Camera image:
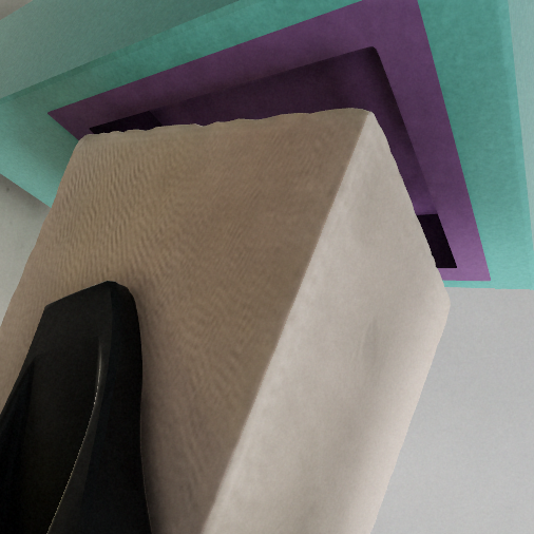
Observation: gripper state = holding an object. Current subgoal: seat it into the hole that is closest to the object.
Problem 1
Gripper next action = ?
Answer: Swing the object's rear end 4° right and 4° closer to the camera, pivoting on its leading end. Move the object 0.7 mm left and 5.9 mm farther from the camera. Then push it straight in.
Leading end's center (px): (277, 222)
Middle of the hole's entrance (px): (281, 201)
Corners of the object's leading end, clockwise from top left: (78, 132), (375, 98), (454, 302), (238, 272)
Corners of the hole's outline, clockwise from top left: (85, 126), (375, 45), (458, 268), (242, 266)
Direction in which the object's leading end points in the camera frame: [0.36, -0.93, 0.07]
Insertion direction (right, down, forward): [0.29, -0.95, 0.13]
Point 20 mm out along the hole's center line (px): (262, 265)
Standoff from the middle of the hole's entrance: 9.4 mm
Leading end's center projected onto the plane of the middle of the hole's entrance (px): (287, 190)
